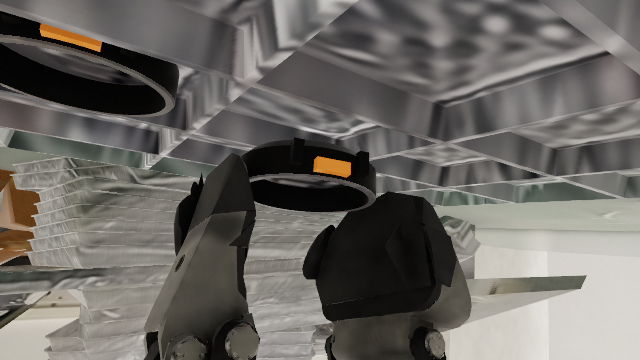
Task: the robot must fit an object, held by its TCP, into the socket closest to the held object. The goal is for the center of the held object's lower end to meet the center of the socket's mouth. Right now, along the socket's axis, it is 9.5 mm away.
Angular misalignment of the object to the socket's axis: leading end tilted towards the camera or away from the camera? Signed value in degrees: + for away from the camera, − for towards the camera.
8
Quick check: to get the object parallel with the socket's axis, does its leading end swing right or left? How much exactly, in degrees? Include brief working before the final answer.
Leading end at (307, 164)
10 mm back along its center line: (305, 191)
If it were straight, that would be at (305, 192)
The difference has a component of 0.3 px right
At about 2.95 px/mm, that's 0.3 / 2.95 = 0.1 mm
Its tail end leans asin(0.1 / 10) = 1° that way, so its leading end points left
Answer: right, 1°
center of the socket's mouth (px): (310, 137)
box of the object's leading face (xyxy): [243, 137, 371, 183]
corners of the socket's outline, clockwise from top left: (193, 132), (250, 85), (437, 142), (341, 164)
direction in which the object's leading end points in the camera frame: [0.06, -0.95, 0.30]
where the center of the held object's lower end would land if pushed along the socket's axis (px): (310, 137)
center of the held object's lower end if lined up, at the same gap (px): (307, 163)
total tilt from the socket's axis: 8°
